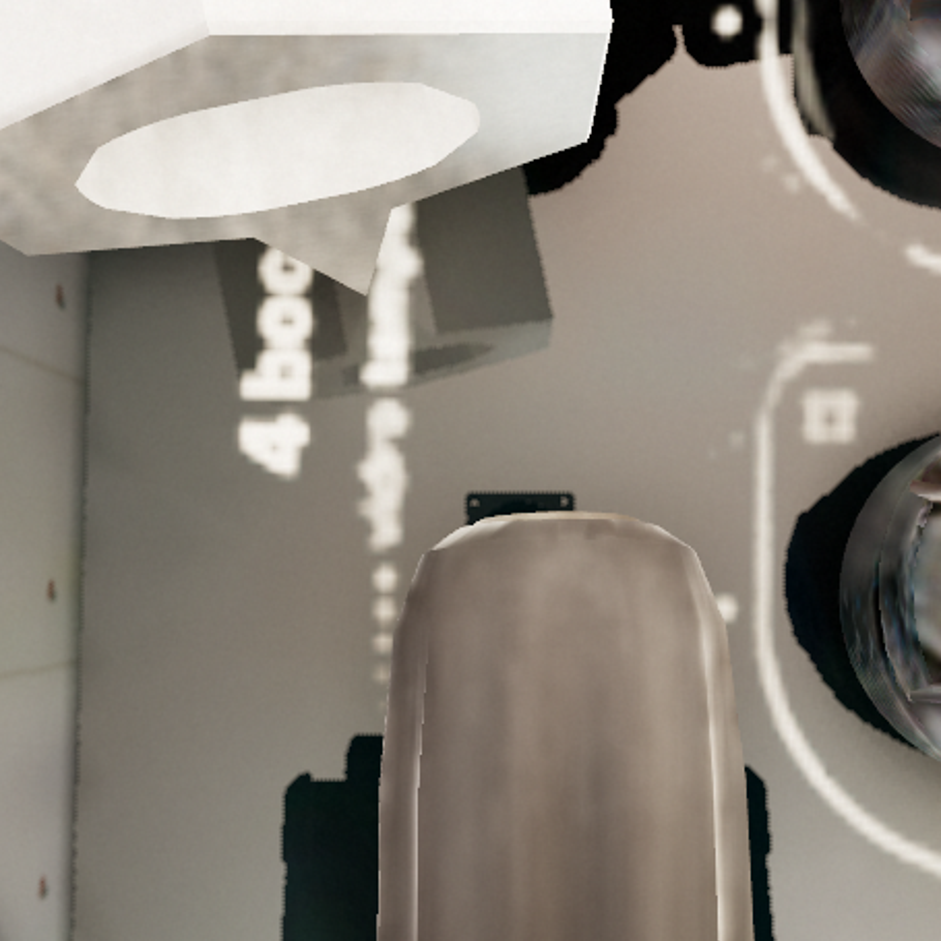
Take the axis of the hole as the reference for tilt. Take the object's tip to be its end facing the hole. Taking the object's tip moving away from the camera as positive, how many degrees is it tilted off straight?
7°
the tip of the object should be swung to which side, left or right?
left
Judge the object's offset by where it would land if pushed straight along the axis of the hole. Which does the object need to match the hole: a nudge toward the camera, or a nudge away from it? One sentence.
It needs a nudge toward the camera.
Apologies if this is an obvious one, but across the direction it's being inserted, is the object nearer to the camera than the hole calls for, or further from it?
further
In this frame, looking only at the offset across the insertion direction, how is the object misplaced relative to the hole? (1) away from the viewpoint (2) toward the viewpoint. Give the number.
1
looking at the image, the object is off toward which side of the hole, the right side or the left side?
the right side
